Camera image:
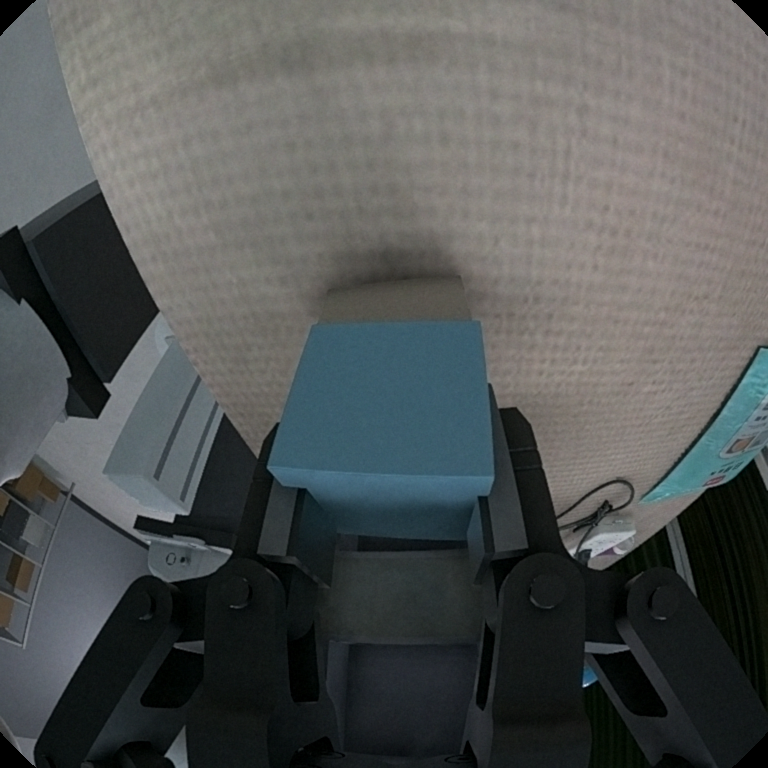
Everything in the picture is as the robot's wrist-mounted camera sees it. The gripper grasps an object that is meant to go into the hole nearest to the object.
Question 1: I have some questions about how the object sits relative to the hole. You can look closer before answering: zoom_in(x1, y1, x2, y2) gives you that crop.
zoom_in(300, 340, 560, 600)
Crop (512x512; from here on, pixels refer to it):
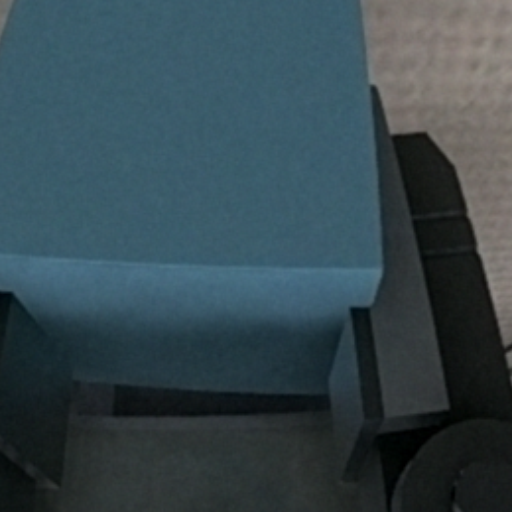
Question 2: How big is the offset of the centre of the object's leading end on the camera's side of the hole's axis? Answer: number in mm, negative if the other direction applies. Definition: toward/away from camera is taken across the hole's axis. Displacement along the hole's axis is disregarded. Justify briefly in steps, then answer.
Leading end at (203, 263), hole at (212, 297)
Gap along the axis ≈ 10.2 mm
Pushed straight in, it lands at (211, 297)
Its miss has a component of 0.7 px farther from the camera
Scale that way ≈ 6.27 px/mm
Offset = 0.7 / 6.27 = 0.1 mm
Answer: -0.1
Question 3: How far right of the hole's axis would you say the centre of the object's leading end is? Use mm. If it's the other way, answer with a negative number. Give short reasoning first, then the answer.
Leading end at (203, 263), hole at (212, 297)
Gap along the axis ≈ 10.2 mm
Pushed straight in, it lands at (211, 297)
Its miss has a component of 1.2 px left
Scale that way ≈ 7.11 px/mm
Offset = 1.2 / 7.11 = 0.2 mm
Answer: -0.2
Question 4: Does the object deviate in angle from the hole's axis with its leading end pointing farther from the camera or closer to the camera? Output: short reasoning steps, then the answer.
If it were straight, the object would be seen about 29° from end-on
It's seen about 26° from end-on
Its tail end leans 29 - 26 = 3° closer to the camera, so its leading end points farther from the camera
Answer: farther
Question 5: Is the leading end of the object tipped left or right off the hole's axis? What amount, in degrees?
left, 1°
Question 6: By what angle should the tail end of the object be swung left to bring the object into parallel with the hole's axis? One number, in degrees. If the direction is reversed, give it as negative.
1
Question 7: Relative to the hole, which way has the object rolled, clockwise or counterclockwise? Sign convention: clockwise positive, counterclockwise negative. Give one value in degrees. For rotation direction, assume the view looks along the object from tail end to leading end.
4
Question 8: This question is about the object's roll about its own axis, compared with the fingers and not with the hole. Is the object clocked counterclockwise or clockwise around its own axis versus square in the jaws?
clockwise
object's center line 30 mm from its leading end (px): (176, 125)
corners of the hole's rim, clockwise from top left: (97, 201), (330, 187), (353, 408), (74, 415)
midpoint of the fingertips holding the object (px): (189, 195)
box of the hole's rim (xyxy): [74, 187, 353, 415]
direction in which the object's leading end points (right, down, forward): [0.13, 0.64, 0.76]
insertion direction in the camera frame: [0.15, 0.68, 0.72]
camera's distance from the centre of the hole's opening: 10.0 cm
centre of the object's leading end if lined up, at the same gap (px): (204, 263)
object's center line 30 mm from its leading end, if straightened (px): (167, 111)
